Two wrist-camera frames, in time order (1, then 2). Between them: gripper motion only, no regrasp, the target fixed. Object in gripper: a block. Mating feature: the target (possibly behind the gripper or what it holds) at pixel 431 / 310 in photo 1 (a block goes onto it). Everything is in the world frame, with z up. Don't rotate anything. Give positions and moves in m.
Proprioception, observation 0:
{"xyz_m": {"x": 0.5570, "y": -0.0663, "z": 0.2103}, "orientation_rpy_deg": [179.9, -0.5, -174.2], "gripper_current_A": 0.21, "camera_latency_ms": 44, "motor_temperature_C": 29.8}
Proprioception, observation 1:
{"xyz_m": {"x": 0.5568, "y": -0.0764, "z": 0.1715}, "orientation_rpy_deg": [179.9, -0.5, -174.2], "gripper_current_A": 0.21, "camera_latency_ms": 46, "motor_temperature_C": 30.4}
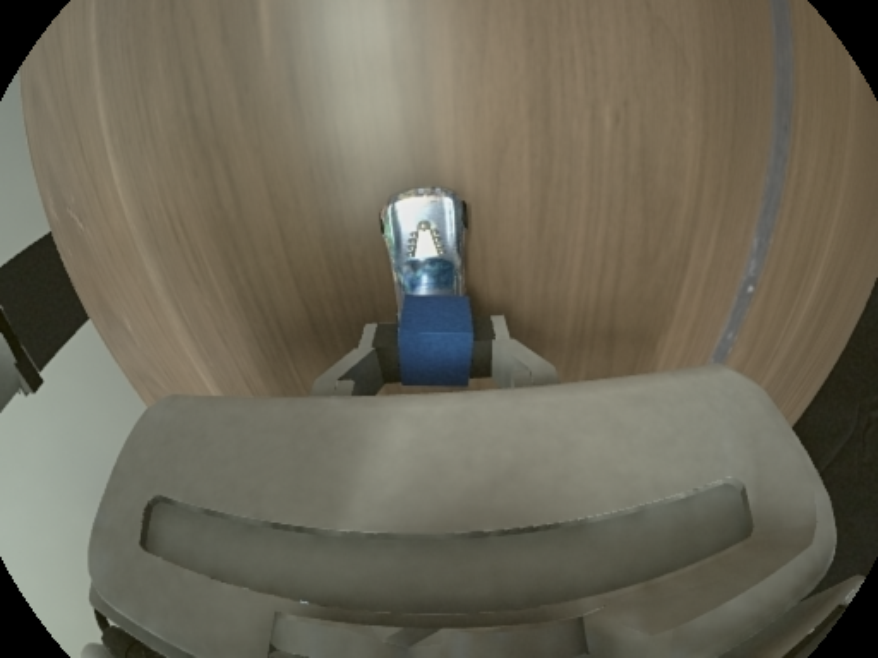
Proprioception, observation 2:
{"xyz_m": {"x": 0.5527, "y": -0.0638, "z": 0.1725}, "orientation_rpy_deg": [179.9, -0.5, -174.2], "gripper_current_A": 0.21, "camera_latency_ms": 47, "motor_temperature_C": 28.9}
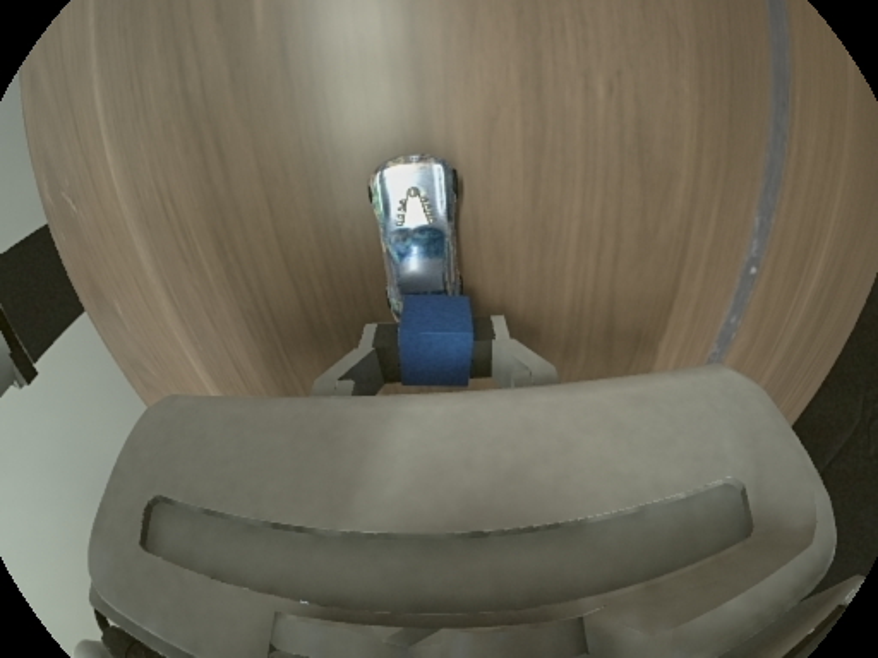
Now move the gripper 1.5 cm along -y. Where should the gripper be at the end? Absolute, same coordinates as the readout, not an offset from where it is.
{"x": 0.5527, "y": -0.0788, "z": 0.1725}
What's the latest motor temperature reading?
28.9 C
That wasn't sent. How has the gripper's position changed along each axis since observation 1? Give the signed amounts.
{"x": -0.0041, "y": 0.0126, "z": 0.0010}
